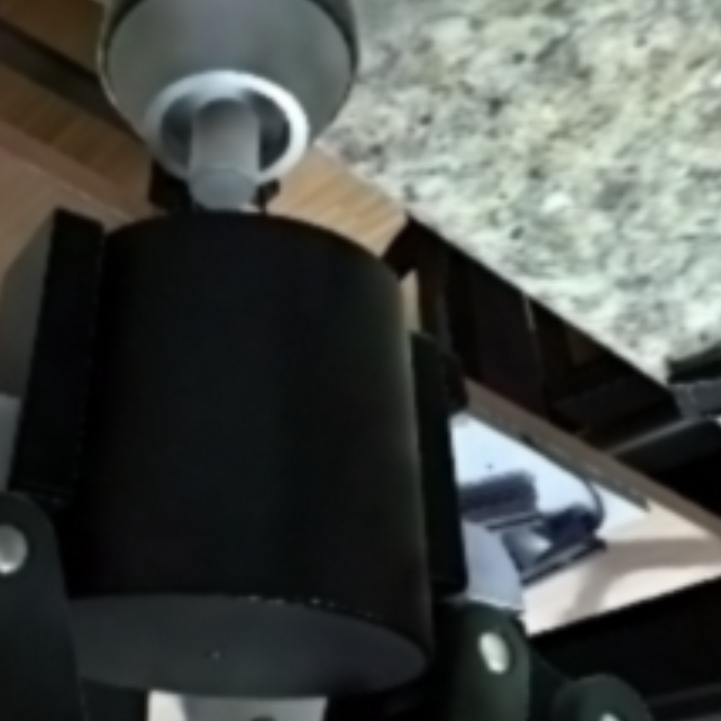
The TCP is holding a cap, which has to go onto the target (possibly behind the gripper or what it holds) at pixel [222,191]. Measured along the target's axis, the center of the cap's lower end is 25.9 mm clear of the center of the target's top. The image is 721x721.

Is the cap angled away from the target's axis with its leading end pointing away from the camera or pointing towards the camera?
Towards
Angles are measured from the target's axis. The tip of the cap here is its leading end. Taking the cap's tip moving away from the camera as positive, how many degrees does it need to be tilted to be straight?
5.0°
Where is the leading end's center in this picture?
x=232, y=308
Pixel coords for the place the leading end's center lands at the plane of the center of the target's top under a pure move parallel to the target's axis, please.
x=236, y=181
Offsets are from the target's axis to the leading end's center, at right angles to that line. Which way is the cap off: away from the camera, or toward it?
toward
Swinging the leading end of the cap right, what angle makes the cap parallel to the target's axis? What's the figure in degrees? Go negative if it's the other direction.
-0.7
